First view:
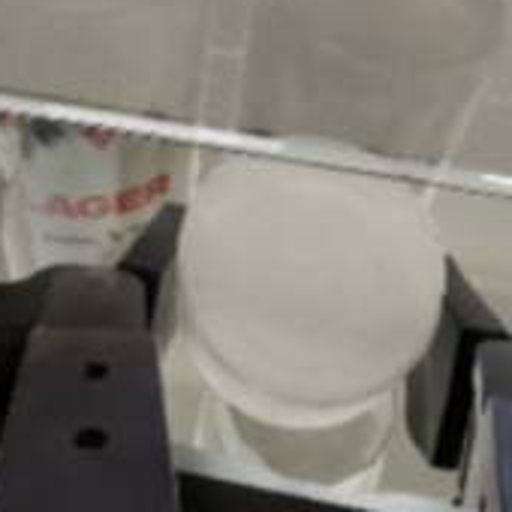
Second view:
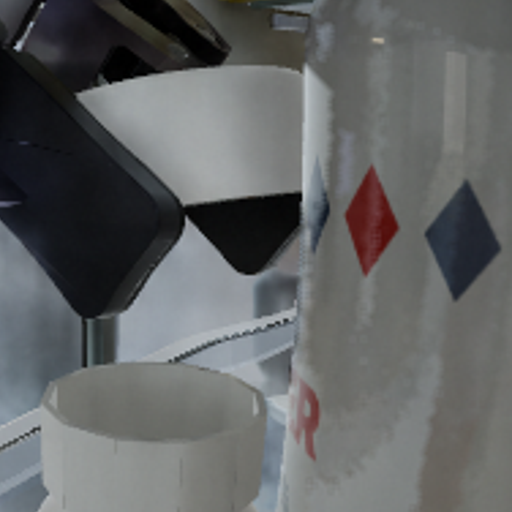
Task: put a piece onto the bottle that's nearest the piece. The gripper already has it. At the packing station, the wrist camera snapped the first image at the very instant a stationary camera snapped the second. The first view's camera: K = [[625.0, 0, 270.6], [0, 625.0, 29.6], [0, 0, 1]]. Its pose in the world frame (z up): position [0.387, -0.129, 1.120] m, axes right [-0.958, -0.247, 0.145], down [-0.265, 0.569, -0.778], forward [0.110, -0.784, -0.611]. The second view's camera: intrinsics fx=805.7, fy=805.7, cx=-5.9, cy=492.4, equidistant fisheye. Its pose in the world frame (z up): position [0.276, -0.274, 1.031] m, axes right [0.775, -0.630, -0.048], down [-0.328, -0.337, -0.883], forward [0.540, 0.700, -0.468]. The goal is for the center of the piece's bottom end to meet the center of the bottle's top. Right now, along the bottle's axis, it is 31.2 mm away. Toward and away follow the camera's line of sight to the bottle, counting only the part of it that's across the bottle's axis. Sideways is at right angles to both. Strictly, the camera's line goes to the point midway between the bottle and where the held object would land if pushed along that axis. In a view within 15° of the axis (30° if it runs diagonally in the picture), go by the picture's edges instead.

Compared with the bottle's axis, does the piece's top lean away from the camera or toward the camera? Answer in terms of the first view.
toward
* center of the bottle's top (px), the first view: (312, 378)
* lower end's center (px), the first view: (299, 287)
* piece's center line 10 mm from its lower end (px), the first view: (306, 269)
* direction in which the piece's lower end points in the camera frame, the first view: [-0.09, 0.63, 0.77]
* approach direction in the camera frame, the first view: [-0.15, 0.78, 0.61]
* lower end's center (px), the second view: (192, 204)
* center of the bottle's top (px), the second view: (154, 395)
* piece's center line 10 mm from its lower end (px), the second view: (182, 144)
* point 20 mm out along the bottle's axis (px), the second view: (157, 278)
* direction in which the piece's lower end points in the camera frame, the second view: [0.19, 0.94, 0.30]
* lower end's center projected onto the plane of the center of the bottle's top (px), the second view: (187, 384)
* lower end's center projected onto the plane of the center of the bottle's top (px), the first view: (274, 364)
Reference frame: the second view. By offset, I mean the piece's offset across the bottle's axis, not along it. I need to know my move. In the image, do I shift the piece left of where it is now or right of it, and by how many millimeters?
Left of it, 5 mm
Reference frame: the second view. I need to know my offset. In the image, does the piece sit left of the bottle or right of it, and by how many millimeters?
Right of it, 5 mm
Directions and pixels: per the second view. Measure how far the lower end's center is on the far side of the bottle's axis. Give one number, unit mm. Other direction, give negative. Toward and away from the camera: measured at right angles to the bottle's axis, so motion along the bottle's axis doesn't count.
+6
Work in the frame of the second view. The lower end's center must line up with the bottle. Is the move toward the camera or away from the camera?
toward
